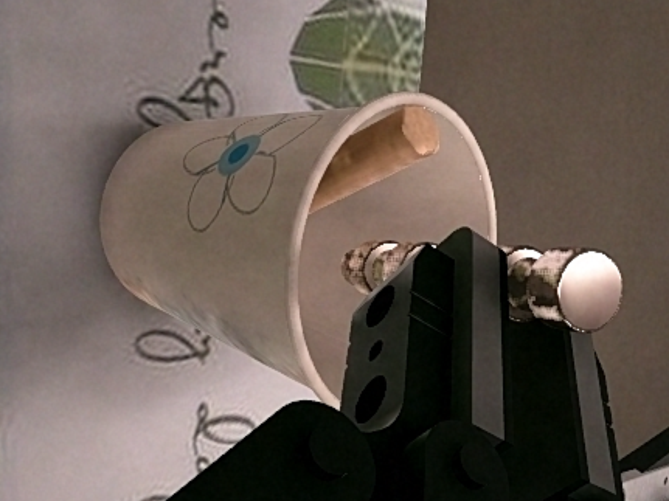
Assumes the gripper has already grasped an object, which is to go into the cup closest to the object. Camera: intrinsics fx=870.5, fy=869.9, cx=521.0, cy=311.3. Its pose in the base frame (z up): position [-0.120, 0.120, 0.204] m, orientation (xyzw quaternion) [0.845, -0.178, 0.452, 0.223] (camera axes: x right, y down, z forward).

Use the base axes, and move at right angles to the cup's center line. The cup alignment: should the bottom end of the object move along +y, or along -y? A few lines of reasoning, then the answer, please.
Move toward the bottom of the picture ≈ -2.3 mm, along [-0.61, -0.79, 0.00]
Move to the far side ≈ 19.2 mm, along [0.79, -0.61, 0.00]
y: -2.3 × -0.79 + 19.2 × -0.61 = -9.9 mm
=> -y

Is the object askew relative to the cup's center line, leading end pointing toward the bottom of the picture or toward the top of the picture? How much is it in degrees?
down, 4 degrees

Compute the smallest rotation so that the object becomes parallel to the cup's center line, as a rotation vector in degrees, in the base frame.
[19, 19, 0]

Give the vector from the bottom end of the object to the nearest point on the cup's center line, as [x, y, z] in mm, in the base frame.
[16.6, -9.9, 0.0]

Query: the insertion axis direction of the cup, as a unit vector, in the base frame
[0.00, 0.00, -1.00]

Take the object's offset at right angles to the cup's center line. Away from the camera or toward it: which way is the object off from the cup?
toward

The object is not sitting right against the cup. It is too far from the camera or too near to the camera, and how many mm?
Too near to the camera, by 19.2 mm.

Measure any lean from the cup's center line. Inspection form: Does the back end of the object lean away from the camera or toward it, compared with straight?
The back end leans 27° toward the camera.

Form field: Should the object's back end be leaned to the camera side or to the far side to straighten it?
The back end should be leaned 27° to the far side.

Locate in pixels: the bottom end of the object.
(357, 267)

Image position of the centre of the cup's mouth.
(407, 268)

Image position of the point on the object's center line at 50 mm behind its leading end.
(480, 279)

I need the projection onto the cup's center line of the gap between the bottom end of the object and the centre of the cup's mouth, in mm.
2.1 mm

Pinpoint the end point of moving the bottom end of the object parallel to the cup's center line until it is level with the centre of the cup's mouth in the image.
(350, 265)
